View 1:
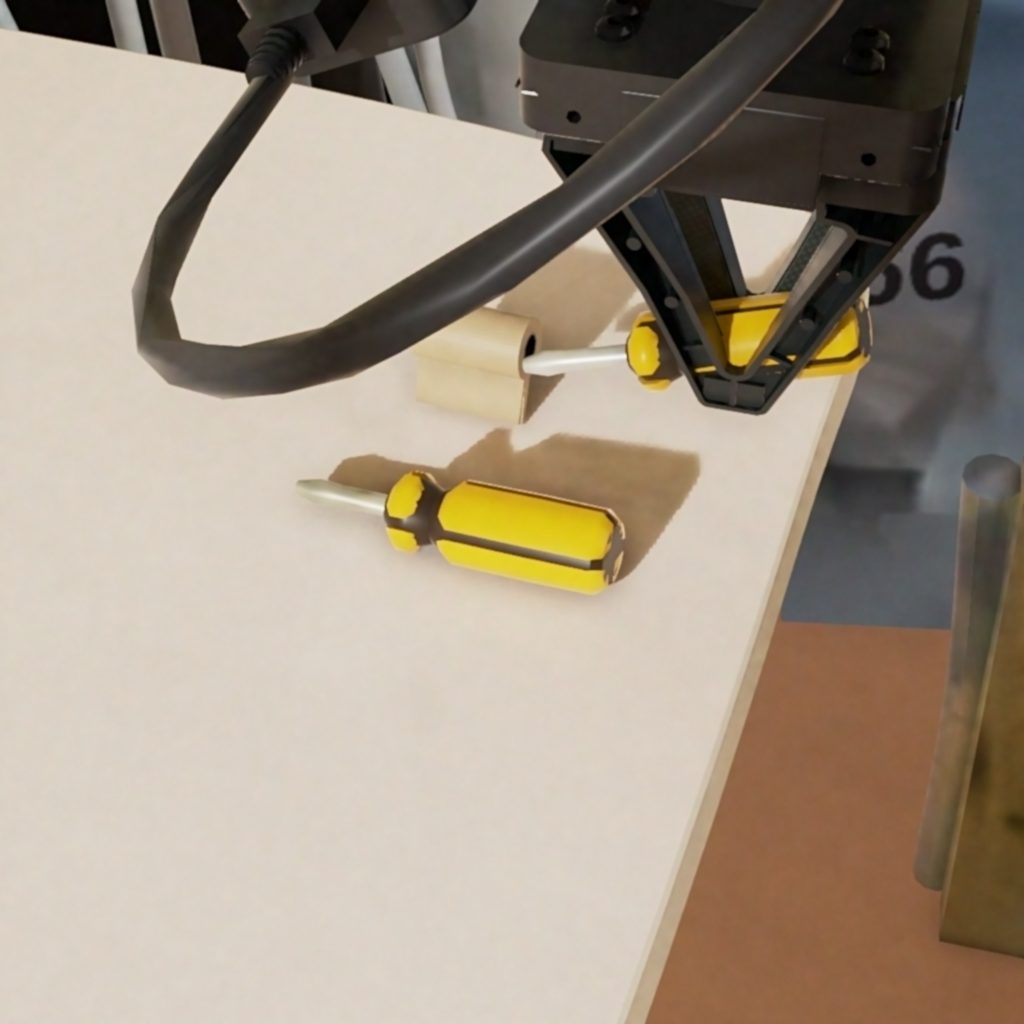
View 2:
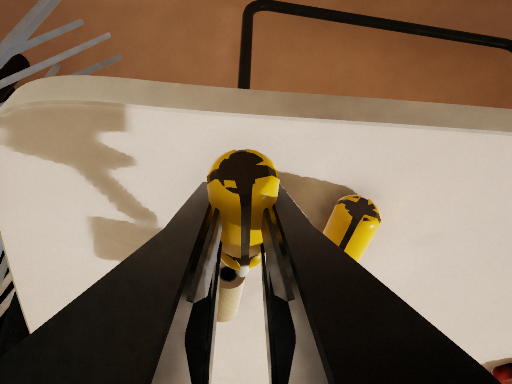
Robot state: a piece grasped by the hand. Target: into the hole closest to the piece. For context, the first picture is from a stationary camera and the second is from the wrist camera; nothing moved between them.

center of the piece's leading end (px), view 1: (525, 365)
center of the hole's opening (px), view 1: (530, 349)
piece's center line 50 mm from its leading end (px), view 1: (748, 339)
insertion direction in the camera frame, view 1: [-0.92, -0.23, 0.31]
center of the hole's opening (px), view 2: (227, 273)
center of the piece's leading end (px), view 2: (242, 273)
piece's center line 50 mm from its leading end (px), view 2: (242, 217)
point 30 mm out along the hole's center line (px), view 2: (237, 223)
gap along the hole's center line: 1.2 mm
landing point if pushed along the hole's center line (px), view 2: (241, 275)
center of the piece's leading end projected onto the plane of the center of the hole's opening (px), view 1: (520, 364)

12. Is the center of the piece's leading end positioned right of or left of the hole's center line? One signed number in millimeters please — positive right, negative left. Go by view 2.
5.5

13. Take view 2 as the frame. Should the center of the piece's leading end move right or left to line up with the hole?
left

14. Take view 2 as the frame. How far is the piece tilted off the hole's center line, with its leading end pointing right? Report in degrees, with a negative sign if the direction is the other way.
4

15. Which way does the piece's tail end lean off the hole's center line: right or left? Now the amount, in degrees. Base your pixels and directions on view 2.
left, 4 degrees

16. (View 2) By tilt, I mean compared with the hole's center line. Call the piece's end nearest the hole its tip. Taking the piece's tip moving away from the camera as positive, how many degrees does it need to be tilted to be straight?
-18°

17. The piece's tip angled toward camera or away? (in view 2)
away

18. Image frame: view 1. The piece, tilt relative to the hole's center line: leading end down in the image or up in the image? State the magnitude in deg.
down, 17 degrees

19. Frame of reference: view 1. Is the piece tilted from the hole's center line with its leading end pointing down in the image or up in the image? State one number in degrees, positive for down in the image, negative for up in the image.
17
